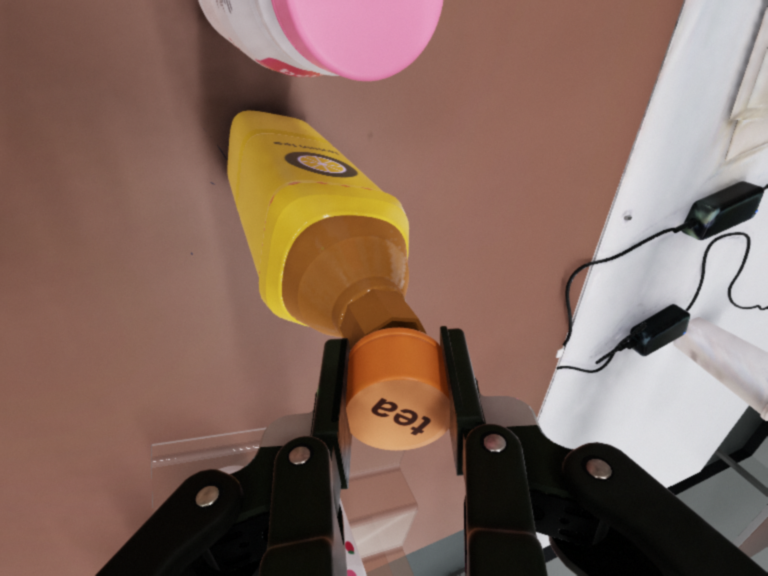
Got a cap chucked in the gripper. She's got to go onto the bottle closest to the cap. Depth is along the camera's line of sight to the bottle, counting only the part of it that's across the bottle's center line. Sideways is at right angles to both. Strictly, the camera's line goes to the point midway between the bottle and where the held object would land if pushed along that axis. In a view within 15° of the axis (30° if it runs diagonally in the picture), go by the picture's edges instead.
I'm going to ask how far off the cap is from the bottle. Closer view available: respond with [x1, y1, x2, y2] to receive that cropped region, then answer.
[320, 290, 490, 460]
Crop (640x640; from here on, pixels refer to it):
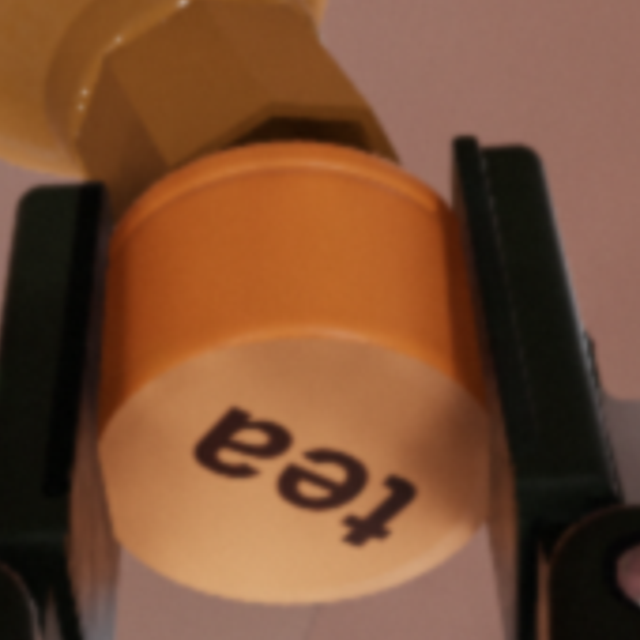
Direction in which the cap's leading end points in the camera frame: [-0.01, -0.57, 0.82]
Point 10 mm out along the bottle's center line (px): (323, 295)
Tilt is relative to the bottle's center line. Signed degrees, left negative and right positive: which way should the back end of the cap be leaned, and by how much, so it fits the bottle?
+20°
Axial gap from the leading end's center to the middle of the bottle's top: 6 mm
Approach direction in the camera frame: [-0.38, -0.52, 0.76]
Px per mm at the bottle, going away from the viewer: 7.9
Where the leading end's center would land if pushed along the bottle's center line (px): (256, 228)
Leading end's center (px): (286, 276)
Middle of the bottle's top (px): (275, 218)
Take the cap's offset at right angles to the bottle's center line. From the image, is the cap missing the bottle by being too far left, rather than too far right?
Yes
